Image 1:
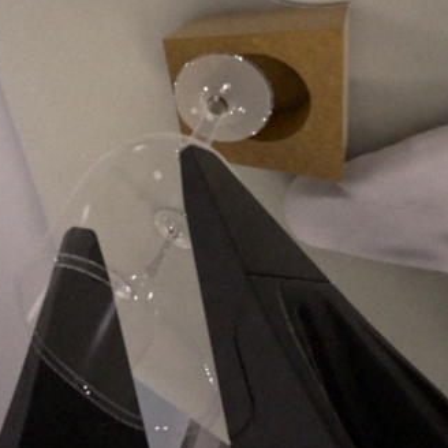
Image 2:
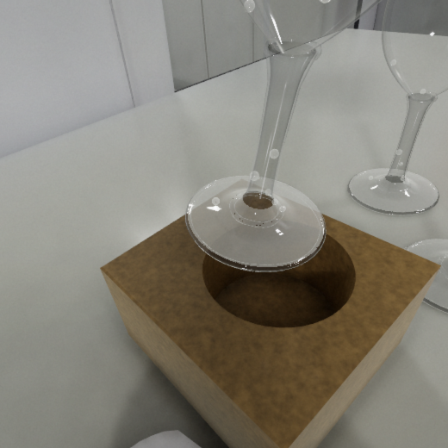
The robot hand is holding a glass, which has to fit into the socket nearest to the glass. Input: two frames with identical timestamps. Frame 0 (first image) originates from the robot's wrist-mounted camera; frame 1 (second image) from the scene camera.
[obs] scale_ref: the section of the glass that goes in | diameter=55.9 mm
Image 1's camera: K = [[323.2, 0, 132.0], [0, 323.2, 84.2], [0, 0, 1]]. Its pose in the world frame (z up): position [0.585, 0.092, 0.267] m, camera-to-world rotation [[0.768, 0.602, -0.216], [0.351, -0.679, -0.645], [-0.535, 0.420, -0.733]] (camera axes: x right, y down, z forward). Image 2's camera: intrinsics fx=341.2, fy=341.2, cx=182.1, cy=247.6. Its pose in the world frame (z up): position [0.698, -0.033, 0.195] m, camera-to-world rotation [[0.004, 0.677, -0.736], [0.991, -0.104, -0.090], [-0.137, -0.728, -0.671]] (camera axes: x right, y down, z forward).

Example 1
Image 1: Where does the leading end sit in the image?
[220, 97]
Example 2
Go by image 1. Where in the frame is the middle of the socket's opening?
[255, 99]
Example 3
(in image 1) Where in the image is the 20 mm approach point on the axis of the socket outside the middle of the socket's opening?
[245, 116]
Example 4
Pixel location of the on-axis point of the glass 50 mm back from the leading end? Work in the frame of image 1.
[200, 142]
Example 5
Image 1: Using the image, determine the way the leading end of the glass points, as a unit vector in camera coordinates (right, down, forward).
[0.41, -0.37, 0.83]
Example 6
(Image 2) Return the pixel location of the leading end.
[253, 220]
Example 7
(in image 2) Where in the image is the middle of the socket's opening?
[275, 265]
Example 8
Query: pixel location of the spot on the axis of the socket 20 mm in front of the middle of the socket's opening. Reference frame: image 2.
[277, 226]
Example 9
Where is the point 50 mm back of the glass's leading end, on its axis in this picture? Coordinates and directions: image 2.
[280, 97]
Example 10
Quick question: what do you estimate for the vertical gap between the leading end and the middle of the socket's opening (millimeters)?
11 mm
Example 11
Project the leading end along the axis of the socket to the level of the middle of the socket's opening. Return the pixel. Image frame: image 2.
[253, 240]
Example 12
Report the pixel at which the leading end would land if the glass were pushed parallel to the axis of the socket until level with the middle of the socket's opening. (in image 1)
[226, 89]
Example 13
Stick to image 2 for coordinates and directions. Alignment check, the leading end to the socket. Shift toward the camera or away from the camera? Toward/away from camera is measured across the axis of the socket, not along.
toward
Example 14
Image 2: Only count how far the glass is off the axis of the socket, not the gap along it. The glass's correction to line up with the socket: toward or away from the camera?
Toward
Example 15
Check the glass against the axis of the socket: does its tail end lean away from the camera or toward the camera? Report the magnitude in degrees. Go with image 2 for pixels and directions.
toward, 3°
